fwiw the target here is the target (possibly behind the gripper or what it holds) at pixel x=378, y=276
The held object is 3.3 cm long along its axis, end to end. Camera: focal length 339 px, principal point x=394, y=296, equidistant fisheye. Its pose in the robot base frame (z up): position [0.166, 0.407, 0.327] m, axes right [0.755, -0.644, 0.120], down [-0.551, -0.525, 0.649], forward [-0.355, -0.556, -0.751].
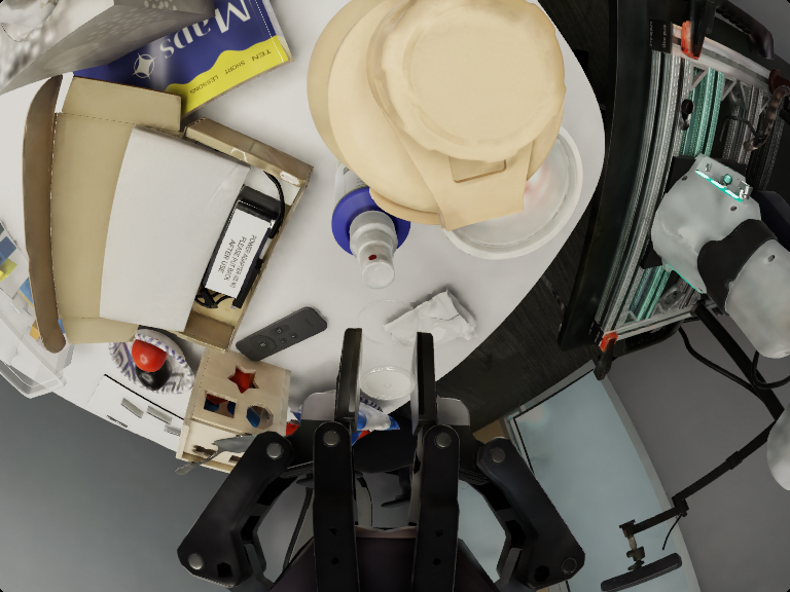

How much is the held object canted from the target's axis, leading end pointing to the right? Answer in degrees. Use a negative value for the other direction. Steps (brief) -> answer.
Leading end at x=388, y=322
30 mm back along its center line: x=387, y=378
If it were straight, that would be at x=396, y=379
The difference has a component of 8.7 px to the left
At about 2.68 px/mm, that's 8.7 / 2.68 = 3.2 mm
Its rear end leans asin(3.2 / 30) = 6° that way, so its leading end points to the right
=> +6
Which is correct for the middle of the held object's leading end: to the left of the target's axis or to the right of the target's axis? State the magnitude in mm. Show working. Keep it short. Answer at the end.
Leading end at x=388, y=322, target at x=378, y=276
Gap along the axis ≈ 32.9 mm
Pushed straight on, it lands at x=381, y=277
Its miss has a component of 3.1 px to the right
Scale that way ≈ 1.97 px/mm
Offset = 3.1 / 1.97 = 1.6 mm
=> right, 1.6 mm
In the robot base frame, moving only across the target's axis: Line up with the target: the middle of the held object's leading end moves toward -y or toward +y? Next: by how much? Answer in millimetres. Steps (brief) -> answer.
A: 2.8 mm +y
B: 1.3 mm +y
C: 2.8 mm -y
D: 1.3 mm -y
Move to the right ≈ -1.6 mm, along [0.81, -0.58, 0.00]
Move further from the camera ≈ -0.5 mm, along [-0.58, -0.81, 0.00]
y: -1.6 × -0.58 + -0.5 × -0.81 = 1.3 mm
=> B
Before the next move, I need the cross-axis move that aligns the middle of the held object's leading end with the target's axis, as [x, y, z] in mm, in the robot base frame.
[-1.0, 1.3, 0.0]
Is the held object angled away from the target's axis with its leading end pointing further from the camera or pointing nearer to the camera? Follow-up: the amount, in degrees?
further, 2 degrees
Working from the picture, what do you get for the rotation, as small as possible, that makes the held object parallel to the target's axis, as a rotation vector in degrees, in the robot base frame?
[5, 4, 0]
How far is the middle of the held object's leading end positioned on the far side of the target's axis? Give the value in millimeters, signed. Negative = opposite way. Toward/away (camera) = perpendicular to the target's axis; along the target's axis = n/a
+0.5
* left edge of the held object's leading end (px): x=356, y=324
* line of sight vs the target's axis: 38 degrees
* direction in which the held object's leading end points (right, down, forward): [-0.01, -0.64, 0.77]
